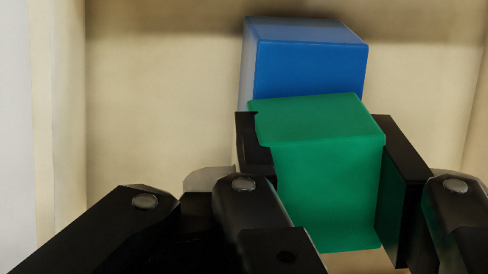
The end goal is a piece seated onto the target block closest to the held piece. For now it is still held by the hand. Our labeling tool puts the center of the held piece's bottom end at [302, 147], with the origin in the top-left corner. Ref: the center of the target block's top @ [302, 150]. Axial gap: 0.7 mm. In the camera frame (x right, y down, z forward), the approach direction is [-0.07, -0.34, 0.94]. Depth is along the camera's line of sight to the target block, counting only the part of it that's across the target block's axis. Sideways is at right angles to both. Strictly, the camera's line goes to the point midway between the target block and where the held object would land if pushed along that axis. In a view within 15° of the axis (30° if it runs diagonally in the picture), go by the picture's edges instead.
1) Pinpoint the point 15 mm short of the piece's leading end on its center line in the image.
[312, 173]

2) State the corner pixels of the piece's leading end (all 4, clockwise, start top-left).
[245, 99], [356, 91], [354, 193], [250, 201]

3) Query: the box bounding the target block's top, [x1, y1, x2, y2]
[240, 39, 371, 247]

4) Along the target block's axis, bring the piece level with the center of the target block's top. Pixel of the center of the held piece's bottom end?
[301, 146]

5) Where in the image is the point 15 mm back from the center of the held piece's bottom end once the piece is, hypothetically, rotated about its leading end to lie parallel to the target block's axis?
[312, 172]

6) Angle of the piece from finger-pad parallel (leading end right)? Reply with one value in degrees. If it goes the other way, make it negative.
-1

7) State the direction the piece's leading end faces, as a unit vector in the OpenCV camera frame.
[-0.08, -0.35, 0.93]

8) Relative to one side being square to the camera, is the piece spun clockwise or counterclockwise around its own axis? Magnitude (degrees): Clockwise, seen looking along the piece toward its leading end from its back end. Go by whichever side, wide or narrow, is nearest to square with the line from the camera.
19° clockwise

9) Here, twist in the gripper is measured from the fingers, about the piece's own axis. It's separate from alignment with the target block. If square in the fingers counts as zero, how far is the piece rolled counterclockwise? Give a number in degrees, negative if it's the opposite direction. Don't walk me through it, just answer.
5

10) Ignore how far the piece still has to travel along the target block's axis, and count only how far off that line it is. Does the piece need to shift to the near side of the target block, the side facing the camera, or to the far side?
far

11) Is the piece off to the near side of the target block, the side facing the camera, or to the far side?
near

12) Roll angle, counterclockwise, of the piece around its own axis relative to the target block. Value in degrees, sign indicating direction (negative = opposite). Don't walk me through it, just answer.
7

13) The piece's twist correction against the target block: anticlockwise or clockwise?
The twist correction is clockwise.

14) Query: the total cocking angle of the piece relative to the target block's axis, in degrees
1
